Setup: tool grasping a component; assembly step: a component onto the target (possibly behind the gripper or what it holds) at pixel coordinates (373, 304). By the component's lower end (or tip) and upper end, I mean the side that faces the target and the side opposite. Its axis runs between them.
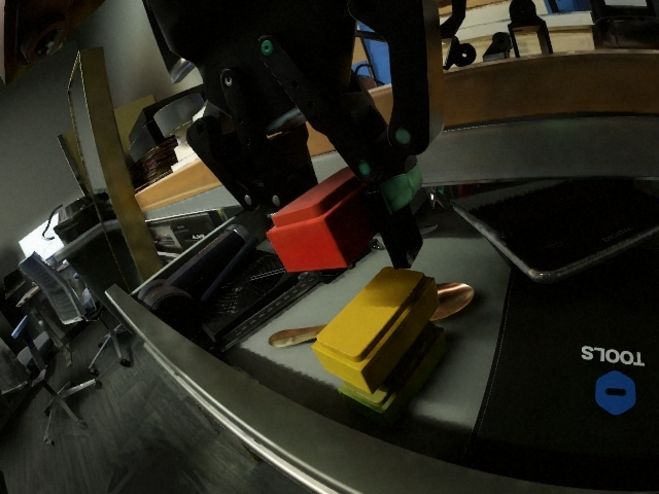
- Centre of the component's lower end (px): [355, 229]
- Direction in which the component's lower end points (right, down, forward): [0.42, 0.85, 0.32]
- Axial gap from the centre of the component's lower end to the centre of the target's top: 35.2 mm
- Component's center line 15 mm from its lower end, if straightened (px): [344, 199]
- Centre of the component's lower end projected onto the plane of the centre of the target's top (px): [376, 290]
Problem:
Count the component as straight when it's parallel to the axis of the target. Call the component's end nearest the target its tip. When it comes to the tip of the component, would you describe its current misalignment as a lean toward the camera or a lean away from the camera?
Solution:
Toward
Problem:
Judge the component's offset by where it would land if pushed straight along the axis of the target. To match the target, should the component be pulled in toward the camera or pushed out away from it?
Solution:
Pulled in
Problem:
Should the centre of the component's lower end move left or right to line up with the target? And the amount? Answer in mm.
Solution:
3.8 mm left
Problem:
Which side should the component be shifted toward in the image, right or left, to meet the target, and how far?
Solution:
Left, 3.8 mm
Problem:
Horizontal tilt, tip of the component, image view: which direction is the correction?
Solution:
Left
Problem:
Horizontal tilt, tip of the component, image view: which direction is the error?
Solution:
Right
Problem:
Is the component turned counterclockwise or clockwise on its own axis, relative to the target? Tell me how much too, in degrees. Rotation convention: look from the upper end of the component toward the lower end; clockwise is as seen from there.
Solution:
11° counterclockwise
